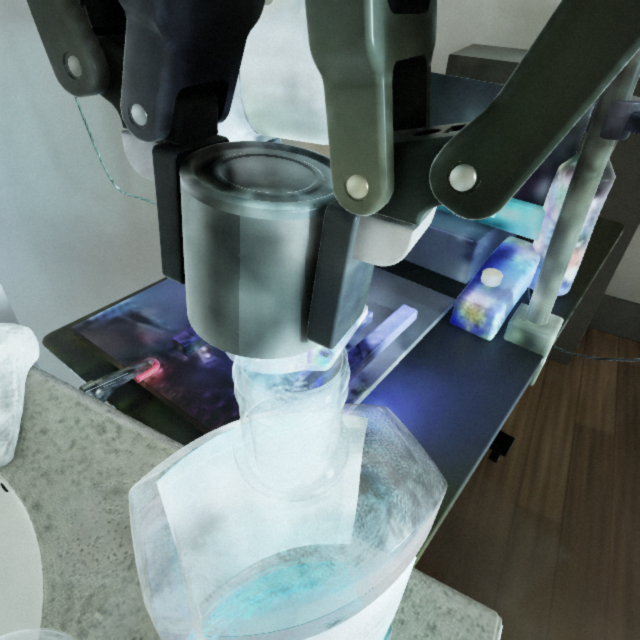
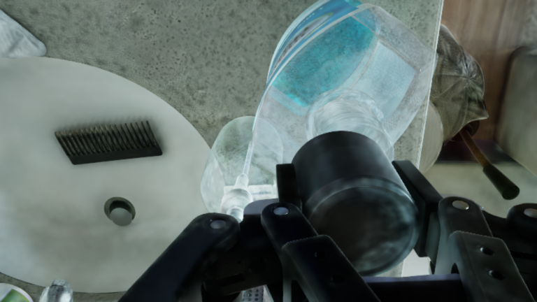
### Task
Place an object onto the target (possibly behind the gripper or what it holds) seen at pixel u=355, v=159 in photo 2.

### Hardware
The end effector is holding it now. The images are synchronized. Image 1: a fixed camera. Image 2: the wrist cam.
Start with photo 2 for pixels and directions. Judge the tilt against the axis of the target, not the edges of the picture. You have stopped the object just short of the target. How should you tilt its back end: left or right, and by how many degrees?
Left, 4°
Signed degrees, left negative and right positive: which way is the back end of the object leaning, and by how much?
+4°
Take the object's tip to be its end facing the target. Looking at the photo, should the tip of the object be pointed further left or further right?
It should be pointed further right.
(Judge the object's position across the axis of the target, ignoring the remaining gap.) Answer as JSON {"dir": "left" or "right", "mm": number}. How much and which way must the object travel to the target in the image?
{"dir": "right", "mm": 8.7}
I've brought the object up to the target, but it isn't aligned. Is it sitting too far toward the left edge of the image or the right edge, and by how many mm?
The left edge, 8.7 mm
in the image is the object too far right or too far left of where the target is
too far left
